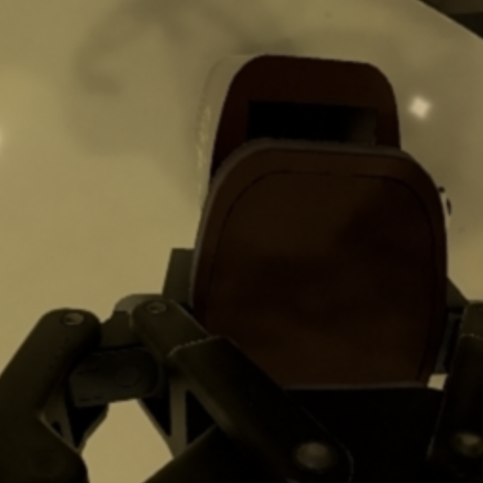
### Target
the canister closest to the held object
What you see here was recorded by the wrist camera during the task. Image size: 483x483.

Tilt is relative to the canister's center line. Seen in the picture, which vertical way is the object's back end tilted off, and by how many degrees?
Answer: Up, 6°

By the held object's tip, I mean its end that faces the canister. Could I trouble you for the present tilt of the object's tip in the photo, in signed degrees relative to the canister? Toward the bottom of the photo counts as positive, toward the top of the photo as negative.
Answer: +6°

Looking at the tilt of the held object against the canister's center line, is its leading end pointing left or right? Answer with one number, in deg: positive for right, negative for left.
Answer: 5

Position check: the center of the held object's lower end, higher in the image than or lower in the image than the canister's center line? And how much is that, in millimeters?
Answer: lower, 24.4 mm
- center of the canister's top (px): [307, 200]
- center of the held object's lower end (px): [314, 319]
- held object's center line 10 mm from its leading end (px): [320, 333]
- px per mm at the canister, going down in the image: 3.0
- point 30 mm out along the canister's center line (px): [334, 230]
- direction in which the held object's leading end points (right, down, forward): [0.01, -0.25, 0.97]
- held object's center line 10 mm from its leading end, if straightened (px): [323, 337]
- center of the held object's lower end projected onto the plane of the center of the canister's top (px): [288, 270]
